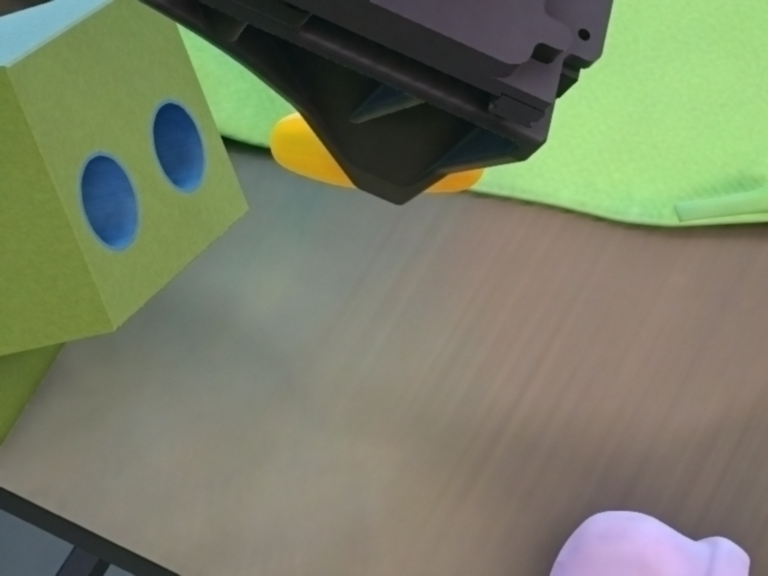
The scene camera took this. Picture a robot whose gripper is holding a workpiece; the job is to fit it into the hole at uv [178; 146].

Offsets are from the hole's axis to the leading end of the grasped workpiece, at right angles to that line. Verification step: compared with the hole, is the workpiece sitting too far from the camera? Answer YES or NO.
YES

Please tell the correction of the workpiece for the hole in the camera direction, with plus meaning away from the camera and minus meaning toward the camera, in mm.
-11.6 mm

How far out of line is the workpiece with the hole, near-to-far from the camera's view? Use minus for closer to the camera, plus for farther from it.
+11.6 mm

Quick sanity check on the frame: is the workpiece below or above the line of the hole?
Below

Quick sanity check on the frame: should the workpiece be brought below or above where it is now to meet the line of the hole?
Above

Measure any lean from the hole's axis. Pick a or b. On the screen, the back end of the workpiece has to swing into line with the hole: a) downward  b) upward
b

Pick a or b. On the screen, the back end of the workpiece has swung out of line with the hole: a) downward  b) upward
a

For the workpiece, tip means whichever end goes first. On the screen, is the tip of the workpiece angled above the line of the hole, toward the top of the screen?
Yes

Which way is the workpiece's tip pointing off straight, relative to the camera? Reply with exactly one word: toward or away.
toward

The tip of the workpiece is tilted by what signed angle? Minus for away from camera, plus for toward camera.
+4.4°

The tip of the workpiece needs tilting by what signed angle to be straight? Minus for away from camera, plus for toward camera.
-4.4°
